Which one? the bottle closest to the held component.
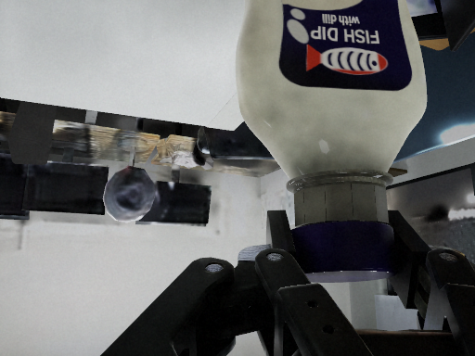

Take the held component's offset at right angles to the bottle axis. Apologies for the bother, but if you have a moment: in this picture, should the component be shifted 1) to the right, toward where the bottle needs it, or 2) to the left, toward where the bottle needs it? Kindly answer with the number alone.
1
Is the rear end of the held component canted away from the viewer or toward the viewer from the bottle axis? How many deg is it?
6 degrees toward
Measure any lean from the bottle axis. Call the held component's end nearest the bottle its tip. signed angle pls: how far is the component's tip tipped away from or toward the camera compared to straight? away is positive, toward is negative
+6°
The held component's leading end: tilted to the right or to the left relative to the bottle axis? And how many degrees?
1 degree left
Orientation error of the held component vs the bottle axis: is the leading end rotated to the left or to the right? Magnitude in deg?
1 degree left
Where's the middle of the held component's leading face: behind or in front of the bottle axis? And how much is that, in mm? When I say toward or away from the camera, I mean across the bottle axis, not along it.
Can't tell exactly from this view: probably between 12.0 mm in front and 1.0 mm behind. I'd look again from closer, or from another side.
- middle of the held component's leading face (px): (336, 232)
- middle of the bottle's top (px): (341, 226)
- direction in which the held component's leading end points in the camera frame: [0.00, -0.94, 0.34]
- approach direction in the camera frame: [0.00, -0.97, 0.24]
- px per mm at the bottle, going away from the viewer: 0.3
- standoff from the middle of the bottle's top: 2.3 mm
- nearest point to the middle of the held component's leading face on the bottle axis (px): (341, 232)
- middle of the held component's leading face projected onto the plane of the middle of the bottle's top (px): (336, 226)
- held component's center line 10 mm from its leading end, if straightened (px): (338, 259)
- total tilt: 6 degrees
